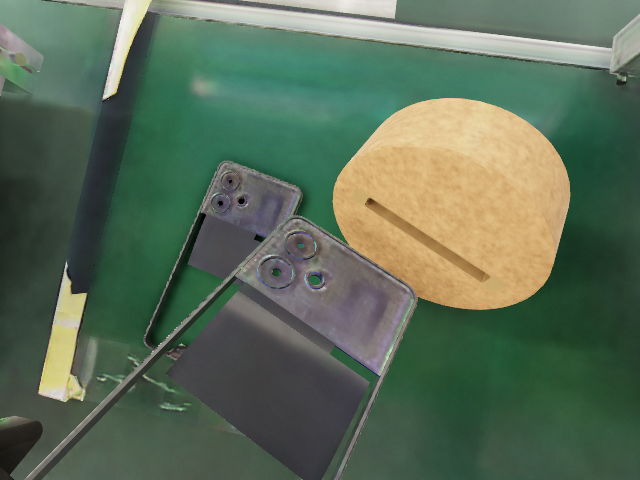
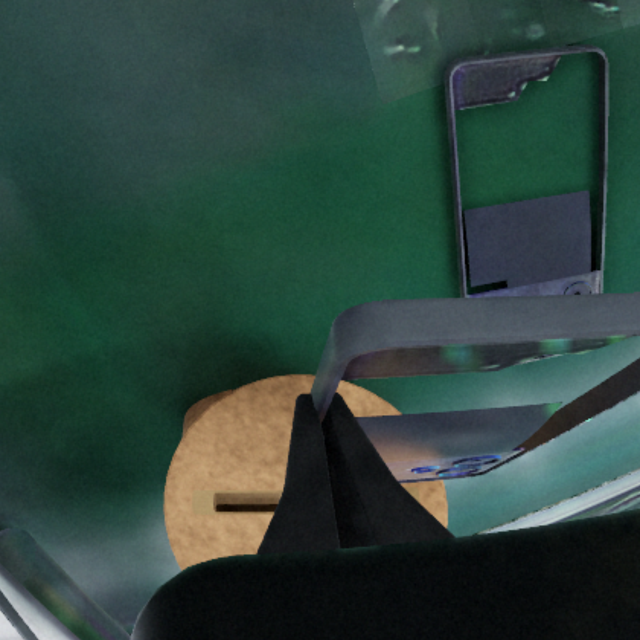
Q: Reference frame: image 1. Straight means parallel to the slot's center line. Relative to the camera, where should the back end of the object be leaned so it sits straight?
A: Away from the camera

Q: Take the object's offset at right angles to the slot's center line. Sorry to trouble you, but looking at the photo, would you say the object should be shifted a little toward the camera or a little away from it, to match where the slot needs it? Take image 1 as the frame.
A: away

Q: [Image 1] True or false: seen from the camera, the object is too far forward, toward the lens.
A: True

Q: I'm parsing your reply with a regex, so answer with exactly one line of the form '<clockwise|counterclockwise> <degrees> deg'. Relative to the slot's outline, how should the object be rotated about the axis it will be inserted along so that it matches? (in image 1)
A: clockwise 2 deg

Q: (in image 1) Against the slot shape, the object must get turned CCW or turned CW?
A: CW

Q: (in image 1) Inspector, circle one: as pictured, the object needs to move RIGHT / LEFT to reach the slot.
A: Right
